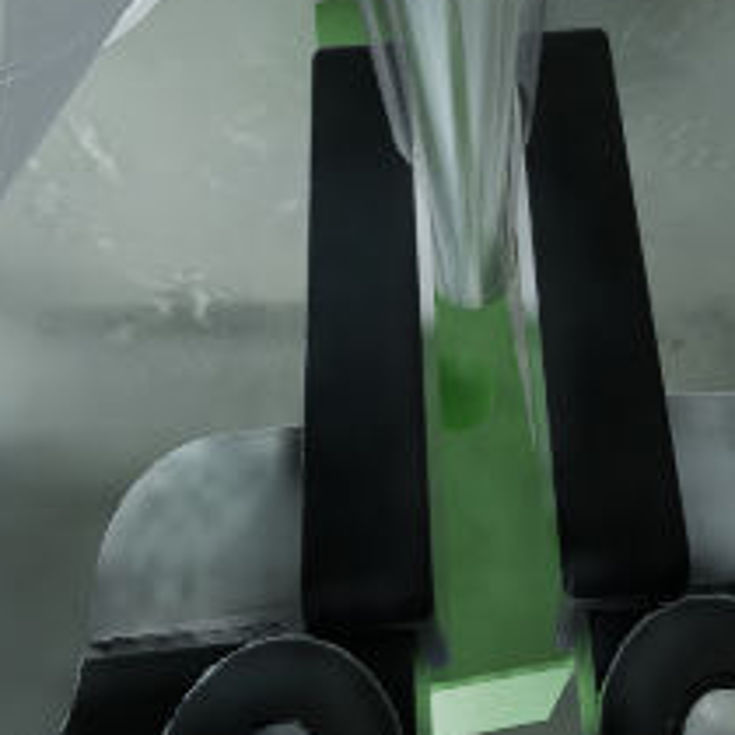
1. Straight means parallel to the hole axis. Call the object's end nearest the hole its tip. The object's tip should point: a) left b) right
a
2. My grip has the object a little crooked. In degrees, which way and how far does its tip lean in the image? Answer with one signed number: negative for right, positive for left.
-2°
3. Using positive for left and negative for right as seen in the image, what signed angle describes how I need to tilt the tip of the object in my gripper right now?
2°
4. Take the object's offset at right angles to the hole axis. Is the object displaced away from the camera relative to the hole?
Yes
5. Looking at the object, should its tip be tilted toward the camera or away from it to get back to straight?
toward
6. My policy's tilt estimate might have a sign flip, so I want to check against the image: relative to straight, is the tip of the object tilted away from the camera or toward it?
The tip is tilted away from the camera.
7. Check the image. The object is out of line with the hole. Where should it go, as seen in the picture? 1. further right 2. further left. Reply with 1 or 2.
2
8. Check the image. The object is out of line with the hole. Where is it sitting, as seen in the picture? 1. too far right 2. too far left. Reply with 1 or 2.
1
